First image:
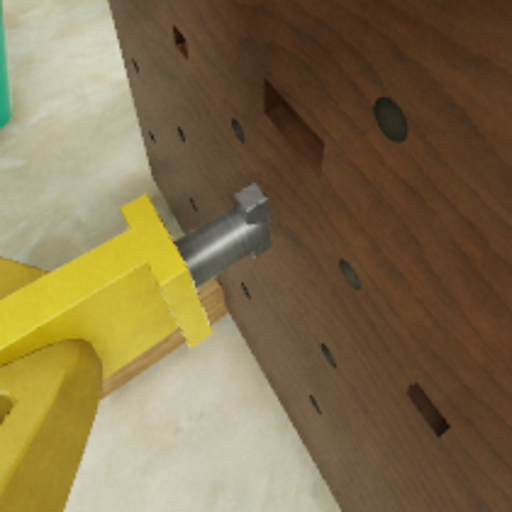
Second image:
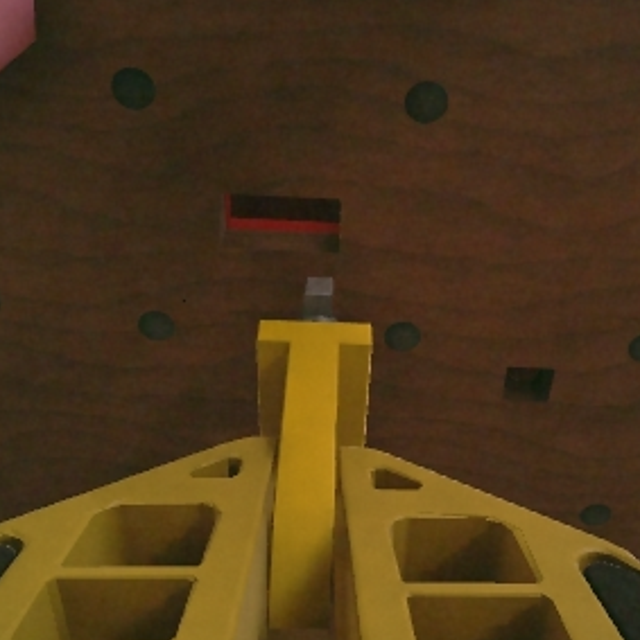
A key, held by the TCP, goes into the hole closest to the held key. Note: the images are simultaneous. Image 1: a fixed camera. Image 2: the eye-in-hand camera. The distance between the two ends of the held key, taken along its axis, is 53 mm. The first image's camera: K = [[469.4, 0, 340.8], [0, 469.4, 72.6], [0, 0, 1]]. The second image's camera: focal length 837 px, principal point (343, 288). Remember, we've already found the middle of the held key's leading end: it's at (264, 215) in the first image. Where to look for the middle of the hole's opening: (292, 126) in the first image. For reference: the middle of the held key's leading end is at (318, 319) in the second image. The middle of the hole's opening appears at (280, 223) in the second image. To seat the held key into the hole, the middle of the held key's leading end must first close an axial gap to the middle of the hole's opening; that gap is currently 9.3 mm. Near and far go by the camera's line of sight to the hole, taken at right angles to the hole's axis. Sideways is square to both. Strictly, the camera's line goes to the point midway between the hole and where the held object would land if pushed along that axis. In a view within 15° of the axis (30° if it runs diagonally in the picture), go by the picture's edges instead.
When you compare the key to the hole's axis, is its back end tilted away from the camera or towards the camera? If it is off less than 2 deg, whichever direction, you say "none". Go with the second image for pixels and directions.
away
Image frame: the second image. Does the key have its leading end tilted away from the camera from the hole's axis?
no
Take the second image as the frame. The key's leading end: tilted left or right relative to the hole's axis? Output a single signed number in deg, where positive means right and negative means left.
-1
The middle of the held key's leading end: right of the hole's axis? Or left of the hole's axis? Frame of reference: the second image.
right
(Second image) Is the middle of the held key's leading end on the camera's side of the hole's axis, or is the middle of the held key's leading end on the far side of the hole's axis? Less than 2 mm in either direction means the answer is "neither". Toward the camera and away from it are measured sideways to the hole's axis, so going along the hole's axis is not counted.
far side
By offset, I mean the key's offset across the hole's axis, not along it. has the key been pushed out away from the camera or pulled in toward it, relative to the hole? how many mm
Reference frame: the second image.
pushed out away from the camera, 10.2 mm
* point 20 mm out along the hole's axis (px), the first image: (180, 180)
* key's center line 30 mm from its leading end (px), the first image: (78, 331)
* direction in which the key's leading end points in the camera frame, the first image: [0.79, -0.39, 0.48]
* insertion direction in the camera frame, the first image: [0.78, -0.34, 0.52]
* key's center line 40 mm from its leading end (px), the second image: (304, 550)
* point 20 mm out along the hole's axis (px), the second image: (267, 297)
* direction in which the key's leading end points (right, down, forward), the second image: [0.01, -0.60, 0.80]
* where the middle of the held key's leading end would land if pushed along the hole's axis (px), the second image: (320, 285)
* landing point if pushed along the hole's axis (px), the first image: (309, 189)
